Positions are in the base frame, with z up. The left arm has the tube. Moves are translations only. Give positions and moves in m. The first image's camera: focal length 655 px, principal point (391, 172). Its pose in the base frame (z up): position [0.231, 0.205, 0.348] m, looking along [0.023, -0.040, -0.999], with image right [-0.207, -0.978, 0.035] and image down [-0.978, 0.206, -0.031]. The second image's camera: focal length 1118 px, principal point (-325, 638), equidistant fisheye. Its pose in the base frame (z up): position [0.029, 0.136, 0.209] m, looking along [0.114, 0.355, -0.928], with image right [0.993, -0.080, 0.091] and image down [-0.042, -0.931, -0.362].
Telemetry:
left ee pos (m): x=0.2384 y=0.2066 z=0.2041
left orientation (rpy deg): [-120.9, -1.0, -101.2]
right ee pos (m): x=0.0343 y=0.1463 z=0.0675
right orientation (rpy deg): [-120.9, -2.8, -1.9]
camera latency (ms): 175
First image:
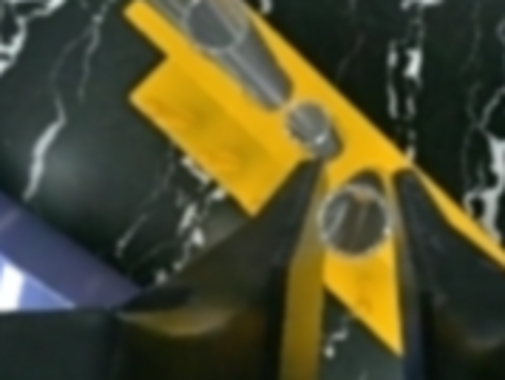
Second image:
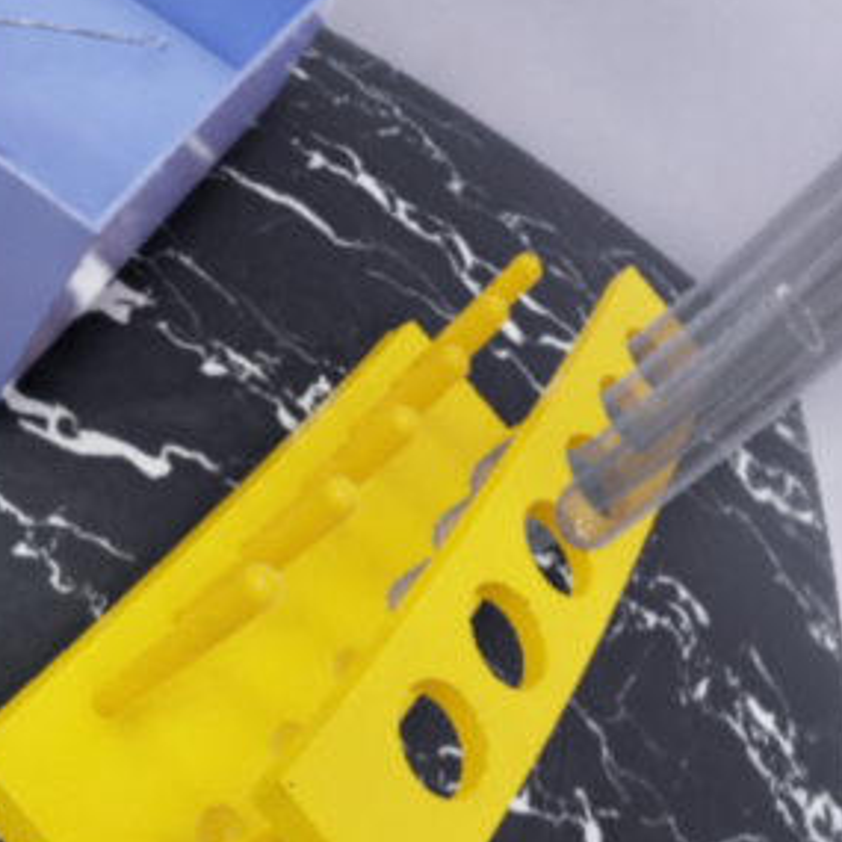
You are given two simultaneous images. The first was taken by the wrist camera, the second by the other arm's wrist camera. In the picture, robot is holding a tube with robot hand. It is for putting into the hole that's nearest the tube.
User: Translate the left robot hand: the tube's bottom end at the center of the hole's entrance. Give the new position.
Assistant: x=0.2364 y=0.2036 z=0.2024
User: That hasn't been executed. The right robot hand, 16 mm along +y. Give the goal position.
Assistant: x=0.0343 y=0.1623 z=0.0675
